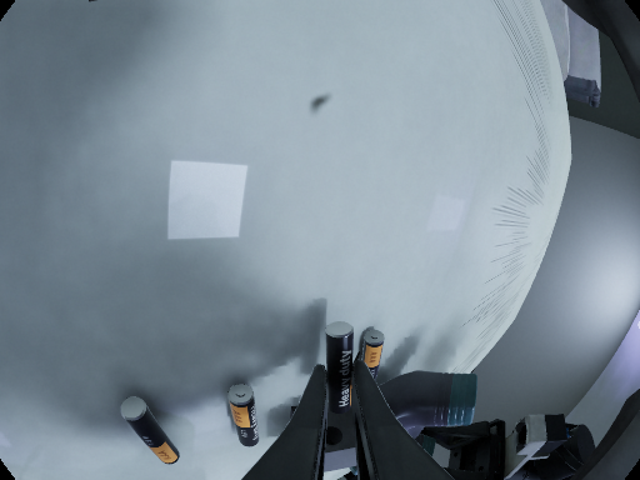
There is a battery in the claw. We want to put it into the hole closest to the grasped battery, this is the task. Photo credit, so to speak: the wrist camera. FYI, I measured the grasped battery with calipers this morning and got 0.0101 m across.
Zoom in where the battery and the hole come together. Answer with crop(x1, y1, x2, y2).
crop(270, 330, 420, 480)
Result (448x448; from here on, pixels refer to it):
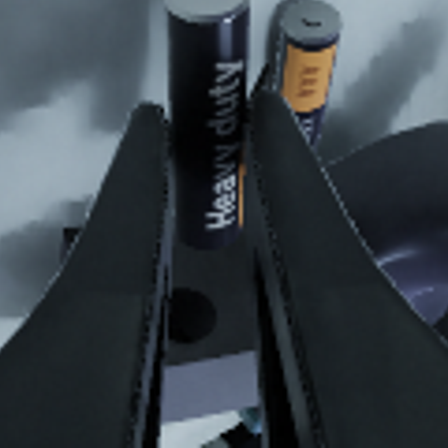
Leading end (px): (207, 231)
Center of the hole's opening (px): (184, 315)
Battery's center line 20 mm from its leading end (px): (207, 140)
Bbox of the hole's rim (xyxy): [151, 288, 216, 343]
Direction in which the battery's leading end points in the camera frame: [0.04, 0.97, 0.26]
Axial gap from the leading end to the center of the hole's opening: 19 mm
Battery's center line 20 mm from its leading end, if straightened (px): (233, 153)
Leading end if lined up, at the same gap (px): (205, 259)
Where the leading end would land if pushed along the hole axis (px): (186, 288)
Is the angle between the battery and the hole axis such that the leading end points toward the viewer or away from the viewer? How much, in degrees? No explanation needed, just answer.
4° toward
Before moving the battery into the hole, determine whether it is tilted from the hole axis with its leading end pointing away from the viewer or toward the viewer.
Toward
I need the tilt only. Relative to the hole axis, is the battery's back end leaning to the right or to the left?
Left
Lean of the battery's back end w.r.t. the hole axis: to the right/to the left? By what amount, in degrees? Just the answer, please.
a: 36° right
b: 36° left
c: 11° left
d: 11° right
c
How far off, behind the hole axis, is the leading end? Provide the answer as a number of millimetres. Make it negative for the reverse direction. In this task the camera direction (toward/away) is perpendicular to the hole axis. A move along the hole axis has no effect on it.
5
